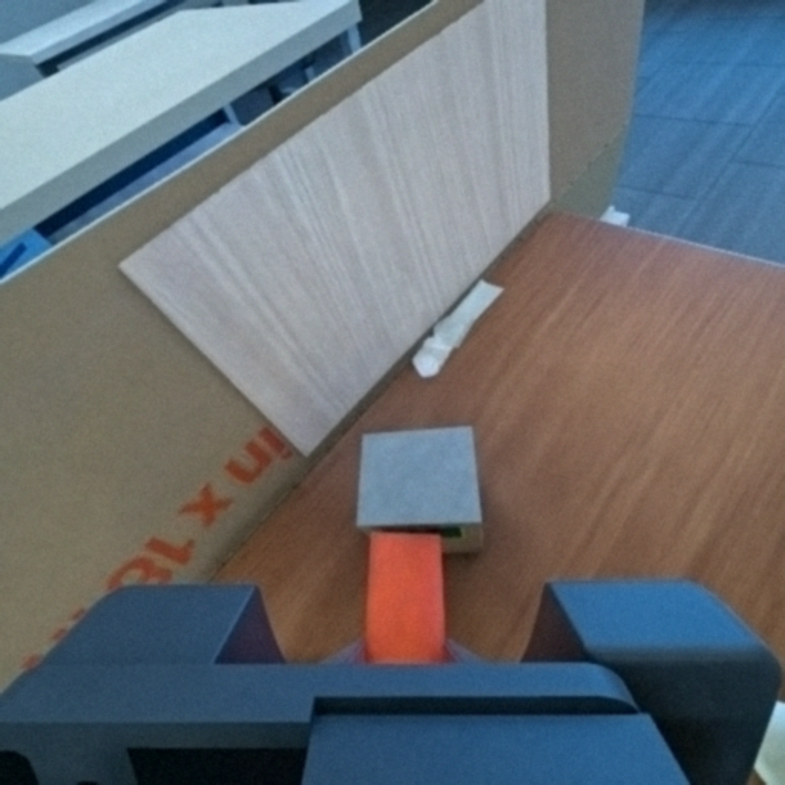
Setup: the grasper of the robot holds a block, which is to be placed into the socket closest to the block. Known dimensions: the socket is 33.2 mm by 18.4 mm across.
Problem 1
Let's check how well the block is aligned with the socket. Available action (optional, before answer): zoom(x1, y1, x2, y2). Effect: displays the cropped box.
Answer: zoom(310, 490, 500, 680)
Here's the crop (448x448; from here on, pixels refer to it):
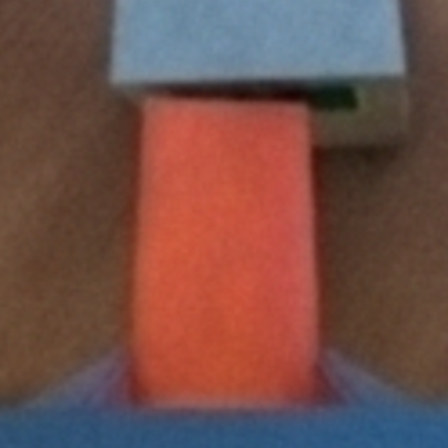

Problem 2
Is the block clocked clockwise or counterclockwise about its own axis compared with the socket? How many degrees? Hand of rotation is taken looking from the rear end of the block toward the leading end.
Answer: clockwise, 13°

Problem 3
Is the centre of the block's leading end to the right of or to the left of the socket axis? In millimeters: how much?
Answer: left, 7 mm

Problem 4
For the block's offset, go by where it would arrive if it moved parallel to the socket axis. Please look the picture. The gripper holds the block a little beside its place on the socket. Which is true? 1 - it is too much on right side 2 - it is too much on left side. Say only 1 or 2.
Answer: 2

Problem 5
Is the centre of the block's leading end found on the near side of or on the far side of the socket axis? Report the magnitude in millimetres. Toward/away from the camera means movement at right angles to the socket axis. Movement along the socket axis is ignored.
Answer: Hard to tell from this view: probably between 10 mm to the near side and 3 mm to the far side. A closer look or another angle would help.

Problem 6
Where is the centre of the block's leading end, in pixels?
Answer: (225, 109)

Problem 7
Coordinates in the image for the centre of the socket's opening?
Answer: (266, 101)

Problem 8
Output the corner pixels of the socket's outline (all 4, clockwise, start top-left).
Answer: (167, 91), (353, 86), (359, 110), (188, 114)

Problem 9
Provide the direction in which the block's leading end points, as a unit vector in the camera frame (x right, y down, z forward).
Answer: [0.02, -0.83, 0.55]

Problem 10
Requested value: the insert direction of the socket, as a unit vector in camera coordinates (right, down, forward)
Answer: [0.02, -0.84, 0.54]

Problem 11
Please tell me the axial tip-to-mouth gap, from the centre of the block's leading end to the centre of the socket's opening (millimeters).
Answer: 3 mm

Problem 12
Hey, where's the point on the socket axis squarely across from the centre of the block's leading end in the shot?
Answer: (266, 116)

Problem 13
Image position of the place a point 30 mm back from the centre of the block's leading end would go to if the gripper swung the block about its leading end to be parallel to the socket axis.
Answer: (224, 305)

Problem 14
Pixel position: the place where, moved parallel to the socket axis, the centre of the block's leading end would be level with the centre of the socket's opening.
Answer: (225, 92)

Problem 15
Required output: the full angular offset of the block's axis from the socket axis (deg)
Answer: 1°
